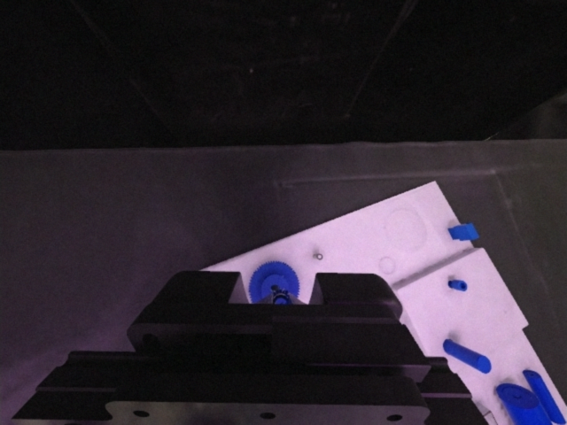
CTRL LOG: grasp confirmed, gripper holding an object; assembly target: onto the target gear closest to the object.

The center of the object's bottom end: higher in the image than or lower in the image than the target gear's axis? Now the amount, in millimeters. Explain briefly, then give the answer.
Leading end at (280, 300), target gear at (275, 289)
Gap along the axis ≈ 35.9 mm
Pushed straight on, it lands at (277, 292)
Its miss has a component of 3.6 px toward the bottom of the picture
Scale that way ≈ 0.94 px/mm
Offset = 3.6 / 0.94 = 3.8 mm
So: 3.8 mm lower
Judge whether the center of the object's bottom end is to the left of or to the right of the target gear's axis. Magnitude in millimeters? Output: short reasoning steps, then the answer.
Leading end at (280, 300), target gear at (275, 289)
Gap along the axis ≈ 35.9 mm
Pushed straight on, it lands at (277, 292)
Its miss has a component of 2.9 px to the right
Scale that way ≈ 0.88 px/mm
Offset = 2.9 / 0.88 = 3.3 mm
So: 3.3 mm right
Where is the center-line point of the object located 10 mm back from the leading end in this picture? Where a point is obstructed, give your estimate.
(280, 302)
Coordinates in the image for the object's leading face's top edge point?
(280, 288)
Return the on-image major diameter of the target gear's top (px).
31
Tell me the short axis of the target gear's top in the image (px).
29
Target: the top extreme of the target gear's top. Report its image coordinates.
(275, 273)
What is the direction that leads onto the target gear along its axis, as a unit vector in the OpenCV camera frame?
[-0.10, 0.23, 0.97]
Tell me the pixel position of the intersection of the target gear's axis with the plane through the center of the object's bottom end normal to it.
(277, 296)
